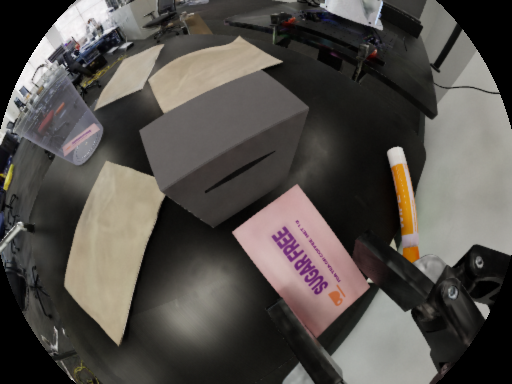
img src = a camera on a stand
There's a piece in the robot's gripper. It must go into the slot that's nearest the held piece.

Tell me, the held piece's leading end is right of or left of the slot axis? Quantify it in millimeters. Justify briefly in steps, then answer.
Leading end at [265, 206], slot at [241, 170]
Gap along the axis ≈ 19.8 mm
Pushed straight in, it lands at [240, 171]
Its miss has a component of 1.5 px left
Scale that way ≈ 2.22 px/mm
Offset = 1.5 / 2.22 = 0.7 mm
=> left, 0.7 mm
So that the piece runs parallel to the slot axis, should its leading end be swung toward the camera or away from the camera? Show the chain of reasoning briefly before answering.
If it were straight, the piece would be seen about 79° from end-on
It's seen about 84° from end-on
Its back end leans 84 - 79 = 5° away from the camera, so its leading end points toward the camera
=> away
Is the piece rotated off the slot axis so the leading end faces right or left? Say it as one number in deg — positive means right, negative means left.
-1
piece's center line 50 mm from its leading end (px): [331, 295]
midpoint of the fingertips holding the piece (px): [320, 276]
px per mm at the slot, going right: 2.2
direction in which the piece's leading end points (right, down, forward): [-0.58, -0.79, 0.19]
